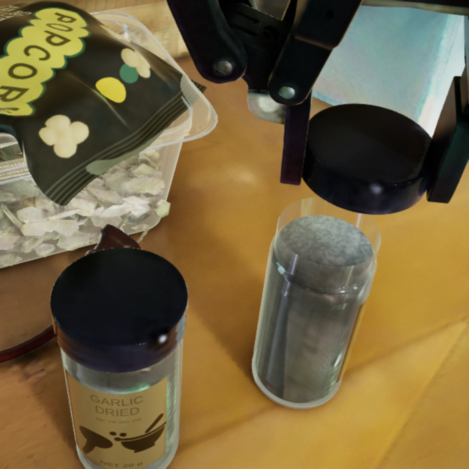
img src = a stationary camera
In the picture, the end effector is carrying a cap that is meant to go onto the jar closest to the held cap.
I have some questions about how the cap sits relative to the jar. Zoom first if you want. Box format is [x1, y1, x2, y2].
[179, 100, 469, 390]
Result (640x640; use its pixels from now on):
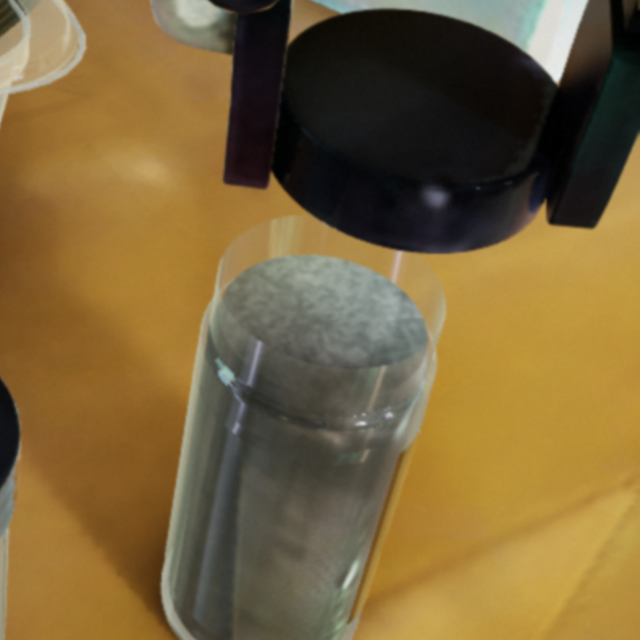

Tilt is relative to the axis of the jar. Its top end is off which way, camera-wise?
Toward the camera.

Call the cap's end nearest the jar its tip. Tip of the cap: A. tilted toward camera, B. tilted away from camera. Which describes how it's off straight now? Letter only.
B

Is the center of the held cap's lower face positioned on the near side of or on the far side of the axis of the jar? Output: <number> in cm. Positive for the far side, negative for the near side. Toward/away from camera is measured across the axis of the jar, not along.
0.00
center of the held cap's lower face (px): (404, 157)
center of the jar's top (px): (323, 322)
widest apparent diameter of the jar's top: 210 px
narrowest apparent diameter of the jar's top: 138 px
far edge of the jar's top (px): (340, 258)
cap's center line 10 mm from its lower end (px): (418, 106)
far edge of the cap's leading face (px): (422, 77)
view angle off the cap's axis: 52.5°
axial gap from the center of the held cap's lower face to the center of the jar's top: 3.78 cm
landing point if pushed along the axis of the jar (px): (359, 331)
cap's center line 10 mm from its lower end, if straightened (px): (418, 104)
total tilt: 2.8°
